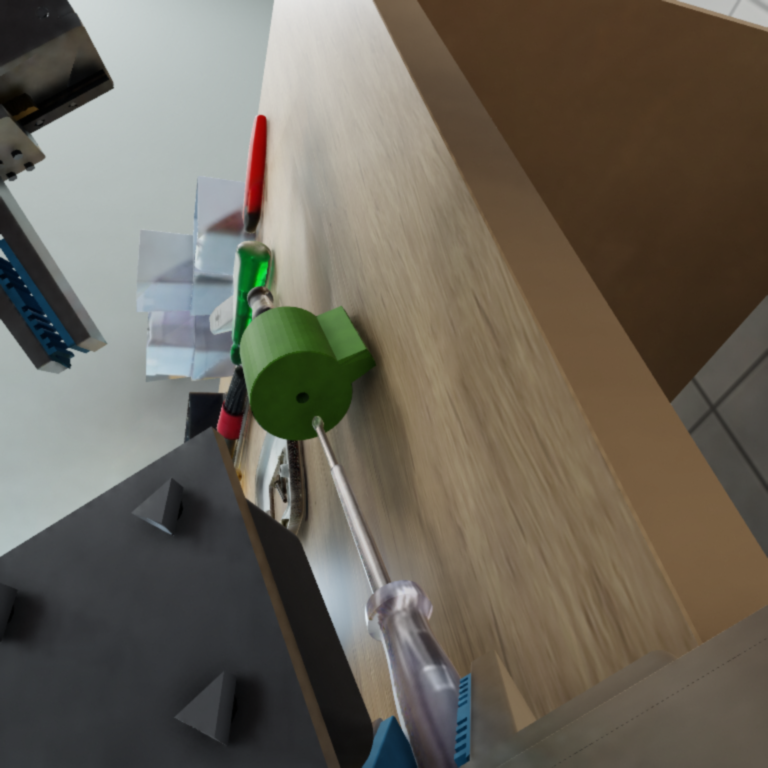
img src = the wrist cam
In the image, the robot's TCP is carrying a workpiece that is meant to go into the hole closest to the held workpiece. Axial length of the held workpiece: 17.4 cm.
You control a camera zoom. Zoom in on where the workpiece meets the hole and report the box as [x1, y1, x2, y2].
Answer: [260, 380, 360, 480]
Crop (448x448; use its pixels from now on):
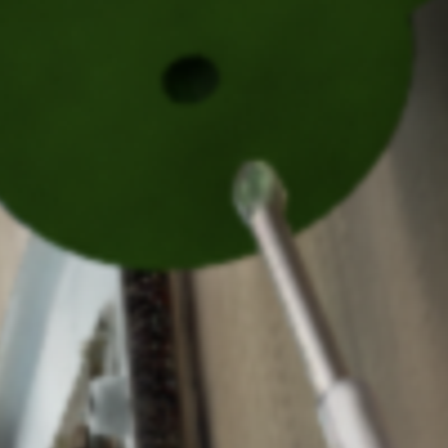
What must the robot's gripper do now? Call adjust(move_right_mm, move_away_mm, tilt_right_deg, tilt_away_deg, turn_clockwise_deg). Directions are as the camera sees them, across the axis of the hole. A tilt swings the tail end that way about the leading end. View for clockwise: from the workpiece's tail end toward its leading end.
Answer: adjust(-2.3, -3.8, -1, -1, 0)
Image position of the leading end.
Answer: [253, 176]
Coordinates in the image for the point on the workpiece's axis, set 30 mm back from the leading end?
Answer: [333, 382]
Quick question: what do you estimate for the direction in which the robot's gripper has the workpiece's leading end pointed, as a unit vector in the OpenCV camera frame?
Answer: [-0.29, -0.48, 0.83]
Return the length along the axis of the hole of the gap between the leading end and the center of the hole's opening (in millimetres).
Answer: 11.9 mm
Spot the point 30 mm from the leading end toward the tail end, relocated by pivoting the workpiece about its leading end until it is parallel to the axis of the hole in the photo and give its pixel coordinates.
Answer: [326, 381]
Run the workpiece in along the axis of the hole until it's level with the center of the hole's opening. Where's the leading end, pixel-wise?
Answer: [227, 106]
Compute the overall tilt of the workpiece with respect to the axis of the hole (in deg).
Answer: 1°
